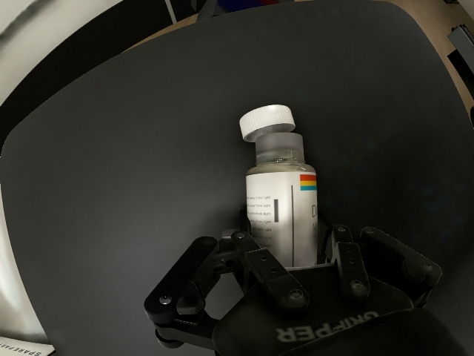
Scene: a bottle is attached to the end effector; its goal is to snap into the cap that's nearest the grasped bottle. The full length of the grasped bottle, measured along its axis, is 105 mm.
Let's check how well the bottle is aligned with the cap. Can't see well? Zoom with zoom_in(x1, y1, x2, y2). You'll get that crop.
zoom_in(160, 80, 380, 300)
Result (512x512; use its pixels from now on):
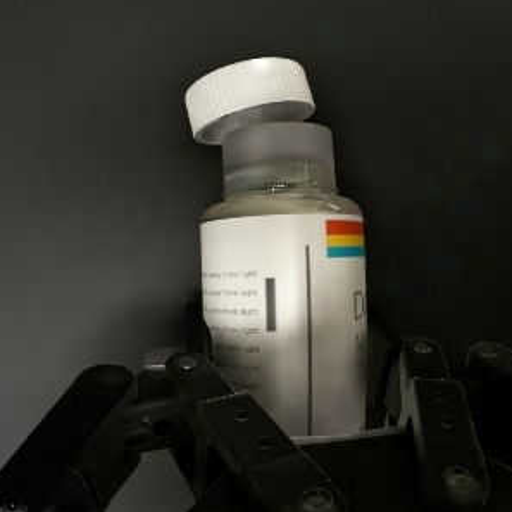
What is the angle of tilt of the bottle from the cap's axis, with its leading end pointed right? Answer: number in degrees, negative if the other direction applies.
11
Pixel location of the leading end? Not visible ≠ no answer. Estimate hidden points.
[276, 137]
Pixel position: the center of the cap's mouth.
[255, 124]
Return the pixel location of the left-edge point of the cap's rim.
[202, 138]
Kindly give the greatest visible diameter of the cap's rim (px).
109 px
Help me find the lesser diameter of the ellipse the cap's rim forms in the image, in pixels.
29 px
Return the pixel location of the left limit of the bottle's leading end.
[222, 140]
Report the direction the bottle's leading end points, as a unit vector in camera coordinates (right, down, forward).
[-0.03, -1.00, 0.08]
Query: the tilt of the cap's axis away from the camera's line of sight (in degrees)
75 deg
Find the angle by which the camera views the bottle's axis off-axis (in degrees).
76 deg
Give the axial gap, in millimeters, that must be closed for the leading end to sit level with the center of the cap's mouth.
5.6 mm
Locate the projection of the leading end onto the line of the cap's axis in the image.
[259, 141]
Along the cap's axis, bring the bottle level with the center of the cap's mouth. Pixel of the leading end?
[272, 120]
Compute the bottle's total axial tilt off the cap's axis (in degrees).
11 deg
